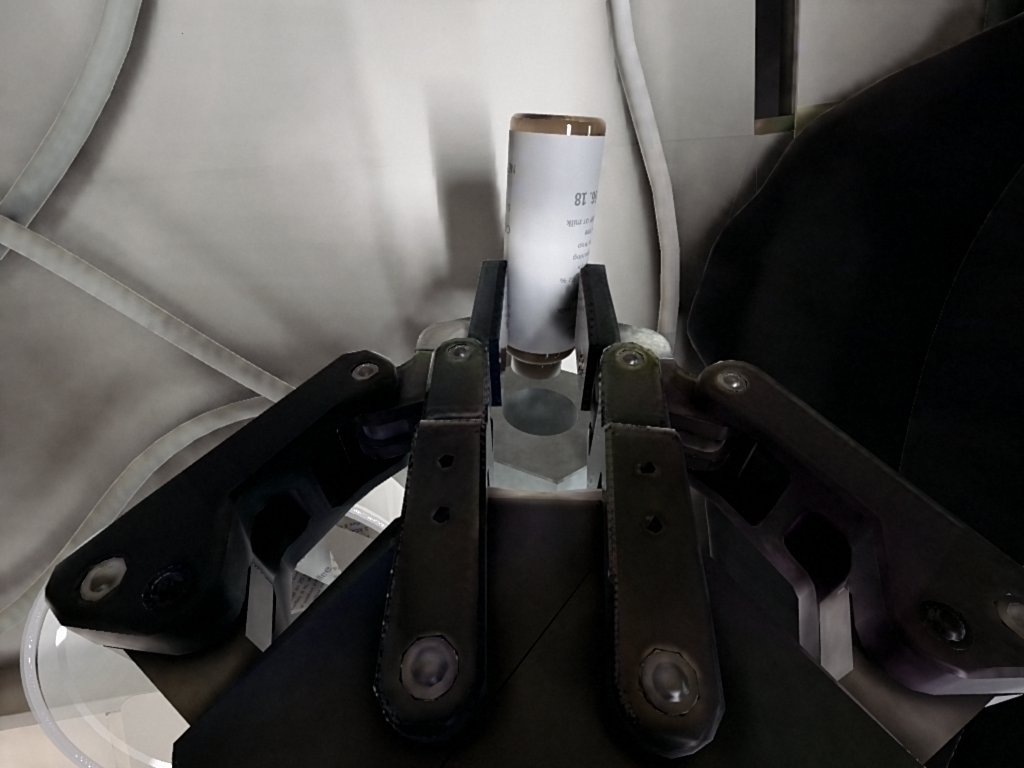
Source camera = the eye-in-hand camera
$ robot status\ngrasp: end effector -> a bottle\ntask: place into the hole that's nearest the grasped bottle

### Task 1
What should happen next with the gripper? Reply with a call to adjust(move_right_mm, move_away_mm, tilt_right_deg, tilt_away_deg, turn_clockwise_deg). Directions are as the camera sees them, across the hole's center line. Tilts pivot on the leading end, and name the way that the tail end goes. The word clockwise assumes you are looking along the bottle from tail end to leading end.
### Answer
adjust(2.8, -7.1, 1, -4, 0)

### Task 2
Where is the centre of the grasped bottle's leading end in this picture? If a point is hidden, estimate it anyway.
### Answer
(536, 367)

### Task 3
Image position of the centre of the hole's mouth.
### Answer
(540, 410)

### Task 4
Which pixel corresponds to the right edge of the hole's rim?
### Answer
(578, 414)

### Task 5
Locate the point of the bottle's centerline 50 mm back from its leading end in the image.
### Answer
(551, 202)

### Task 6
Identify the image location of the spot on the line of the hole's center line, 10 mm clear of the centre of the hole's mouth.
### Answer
(542, 385)

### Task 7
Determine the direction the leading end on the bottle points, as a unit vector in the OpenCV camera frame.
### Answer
[-0.05, 0.86, 0.51]

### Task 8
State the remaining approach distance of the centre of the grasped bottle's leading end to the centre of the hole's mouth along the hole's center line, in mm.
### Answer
11.8 mm

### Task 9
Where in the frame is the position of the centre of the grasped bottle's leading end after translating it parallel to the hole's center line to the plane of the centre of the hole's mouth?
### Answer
(533, 396)
